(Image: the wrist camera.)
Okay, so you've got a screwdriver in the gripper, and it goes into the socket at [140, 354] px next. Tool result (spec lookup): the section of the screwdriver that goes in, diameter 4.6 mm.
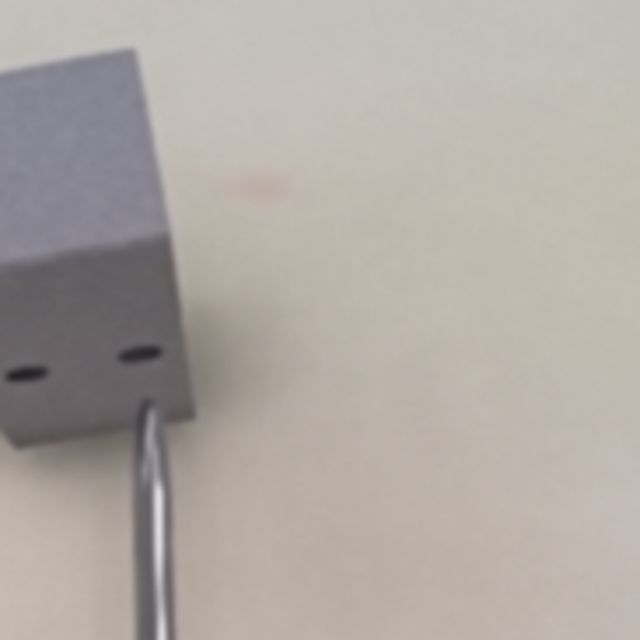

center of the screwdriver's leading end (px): (149, 400)
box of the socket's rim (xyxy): [117, 345, 163, 362]
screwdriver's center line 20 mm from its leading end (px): (153, 566)
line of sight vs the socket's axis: 70 degrees
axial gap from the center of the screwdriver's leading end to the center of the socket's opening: 9 mm
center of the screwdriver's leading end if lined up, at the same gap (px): (151, 422)
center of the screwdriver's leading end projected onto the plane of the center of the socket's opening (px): (138, 328)

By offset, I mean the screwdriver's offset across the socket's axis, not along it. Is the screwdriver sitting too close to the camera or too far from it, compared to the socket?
Too close

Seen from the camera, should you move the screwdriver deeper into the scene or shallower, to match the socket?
Deeper

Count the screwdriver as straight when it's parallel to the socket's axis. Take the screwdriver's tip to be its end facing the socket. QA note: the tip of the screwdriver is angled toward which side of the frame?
Right

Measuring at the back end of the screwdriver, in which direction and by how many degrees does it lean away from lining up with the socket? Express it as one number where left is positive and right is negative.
+7°
